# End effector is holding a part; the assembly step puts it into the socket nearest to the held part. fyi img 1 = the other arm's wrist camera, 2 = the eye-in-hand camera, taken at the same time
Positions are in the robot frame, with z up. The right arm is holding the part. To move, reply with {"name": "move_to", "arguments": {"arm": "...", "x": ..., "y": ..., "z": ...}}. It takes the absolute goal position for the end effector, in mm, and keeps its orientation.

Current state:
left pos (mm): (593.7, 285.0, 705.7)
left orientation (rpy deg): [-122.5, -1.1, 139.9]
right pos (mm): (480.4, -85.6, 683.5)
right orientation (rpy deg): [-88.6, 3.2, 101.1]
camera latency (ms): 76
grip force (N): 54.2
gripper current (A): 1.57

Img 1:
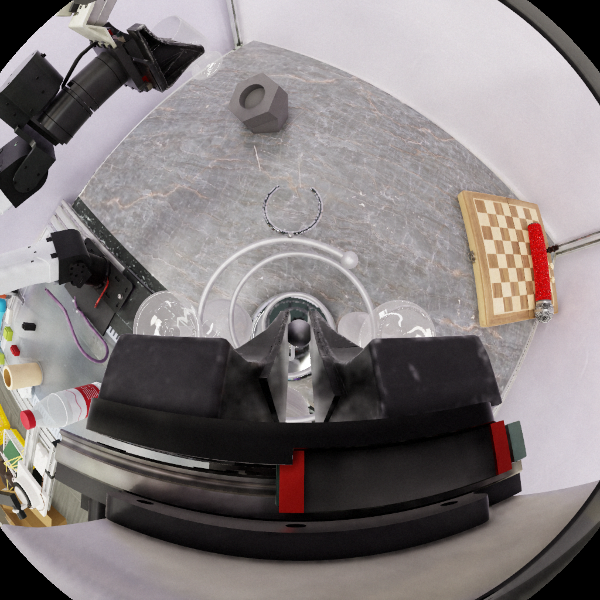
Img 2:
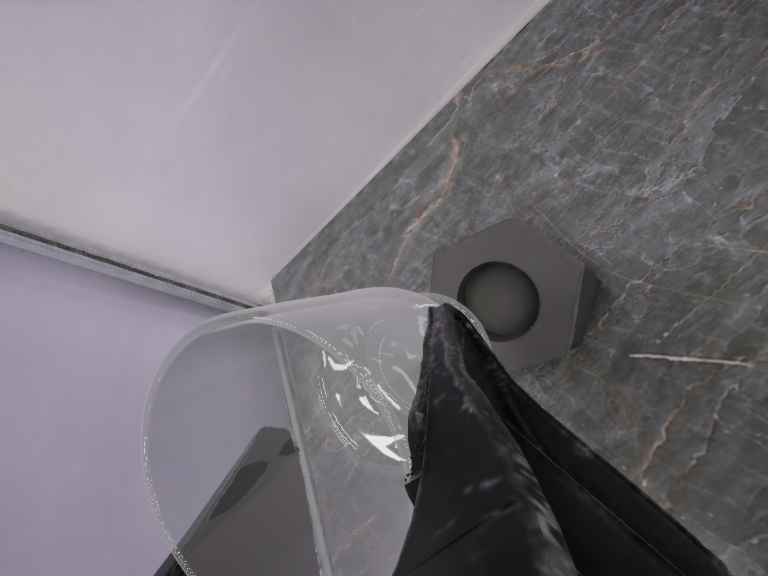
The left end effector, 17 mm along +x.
{"name": "move_to", "arguments": {"arm": "left", "x": 610.7, "y": 285.0, "z": 705.7}}
